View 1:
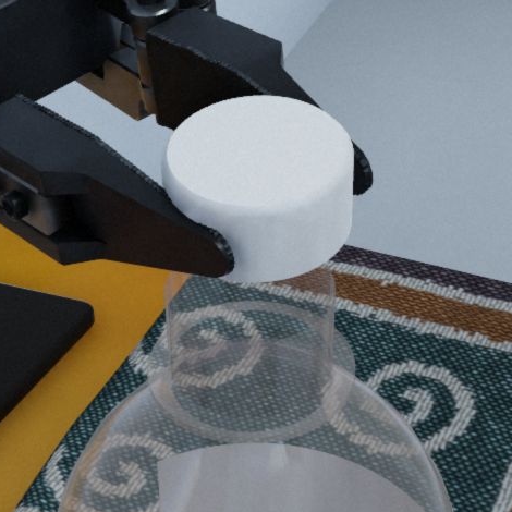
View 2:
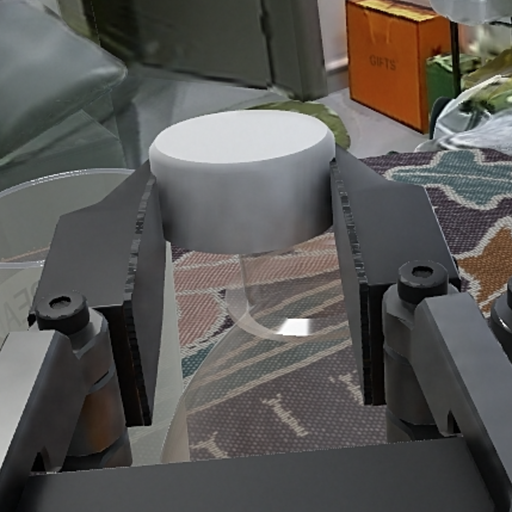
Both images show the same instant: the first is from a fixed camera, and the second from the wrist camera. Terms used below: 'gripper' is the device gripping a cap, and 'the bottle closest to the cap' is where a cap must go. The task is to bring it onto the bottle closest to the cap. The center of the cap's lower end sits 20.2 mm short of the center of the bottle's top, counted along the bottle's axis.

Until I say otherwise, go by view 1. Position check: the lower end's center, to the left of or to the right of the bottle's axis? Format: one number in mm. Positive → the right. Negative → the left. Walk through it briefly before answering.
Lower end at (258, 219), bottle at (249, 361)
Gap along the axis ≈ 20.2 mm
Pushed straight on, it lands at (259, 309)
Its miss has a component of 11.0 px to the right
Scale that way ≈ 5.54 px/mm
Offset = 11.0 / 5.54 = 2.0 mm
So: 2.0
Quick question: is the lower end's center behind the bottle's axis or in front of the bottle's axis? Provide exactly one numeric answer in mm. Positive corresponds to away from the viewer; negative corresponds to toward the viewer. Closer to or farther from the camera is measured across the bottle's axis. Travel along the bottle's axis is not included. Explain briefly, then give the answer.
View 1: lower end at (258, 219), bottle at (249, 361)
View 2: lower end at (248, 216), bottle at (318, 279)
Let g be the gap along the axis, d the offset away from view 1's camera, and s the offset to the right in view 1
s ≈ 2.0 mm
In view 1 it looks 24.8 mm out along the axis: 0.75 g + 0.66 d = 24.8
In view 2 it looks 12.8 mm out along the axis: 0.87 g - 0.37 d + 0.32 s = 12.8
Solving: g = 20.2 mm, d = 14.6 mm
So: 14.6
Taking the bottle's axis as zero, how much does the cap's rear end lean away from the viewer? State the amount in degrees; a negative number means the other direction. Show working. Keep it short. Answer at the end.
If it were straight, the cap would be seen about 55° from end-on
It's seen about 50° from end-on
Its rear end leans 55 - 50 = 5° toward the viewer, so its lower end points away from the viewer
So: -5
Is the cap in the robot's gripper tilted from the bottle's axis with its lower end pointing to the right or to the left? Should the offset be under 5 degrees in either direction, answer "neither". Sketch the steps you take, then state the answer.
Lower end at (258, 219)
10 mm back along its center line: (257, 174)
If it were straight, that would be at (257, 171)
The difference has a component of 1.0 px to the left
At about 5.9 px/mm, that's 1.0 / 5.9 = 0.2 mm
Its rear end leans asin(0.2 / 10) = 1° that way, so its lower end points to the right
So: neither
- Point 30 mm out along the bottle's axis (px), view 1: (246, 222)
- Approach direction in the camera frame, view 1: [0.08, 0.73, 0.68]
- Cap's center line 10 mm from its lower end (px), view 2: (243, 163)
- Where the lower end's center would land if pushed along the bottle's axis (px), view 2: (263, 312)
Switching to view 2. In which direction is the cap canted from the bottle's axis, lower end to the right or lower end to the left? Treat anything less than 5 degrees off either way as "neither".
neither
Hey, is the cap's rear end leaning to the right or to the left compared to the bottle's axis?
Right
